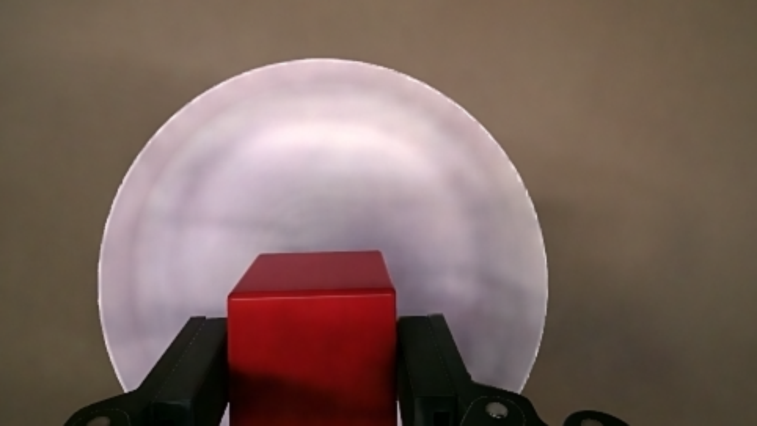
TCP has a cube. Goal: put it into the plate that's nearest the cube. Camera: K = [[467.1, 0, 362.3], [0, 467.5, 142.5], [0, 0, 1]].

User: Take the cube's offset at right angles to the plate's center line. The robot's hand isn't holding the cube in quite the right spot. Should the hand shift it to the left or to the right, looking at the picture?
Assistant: It should shift it to the left.
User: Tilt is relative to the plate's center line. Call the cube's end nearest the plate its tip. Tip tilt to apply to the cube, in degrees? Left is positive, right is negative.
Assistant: -3°
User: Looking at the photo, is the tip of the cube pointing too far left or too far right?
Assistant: It's pointing too far left.
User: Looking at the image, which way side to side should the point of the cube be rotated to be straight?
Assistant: Right
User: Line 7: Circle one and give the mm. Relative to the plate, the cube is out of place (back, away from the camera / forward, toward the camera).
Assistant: Back, away from the camera, 9.9 mm
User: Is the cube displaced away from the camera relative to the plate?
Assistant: Yes
